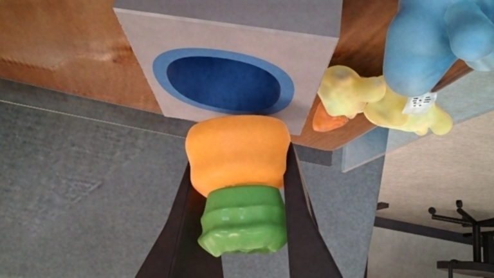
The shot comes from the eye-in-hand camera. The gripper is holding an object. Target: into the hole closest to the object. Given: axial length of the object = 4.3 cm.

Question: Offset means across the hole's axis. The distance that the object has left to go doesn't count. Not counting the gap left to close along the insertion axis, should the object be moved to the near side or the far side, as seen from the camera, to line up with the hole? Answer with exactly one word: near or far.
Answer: near
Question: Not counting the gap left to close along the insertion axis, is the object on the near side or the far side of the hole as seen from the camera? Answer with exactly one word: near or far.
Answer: far
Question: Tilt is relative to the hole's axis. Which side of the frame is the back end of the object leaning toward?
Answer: Right
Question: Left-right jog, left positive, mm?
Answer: 7 mm
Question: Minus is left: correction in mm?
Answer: -7 mm
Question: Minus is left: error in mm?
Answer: 7 mm
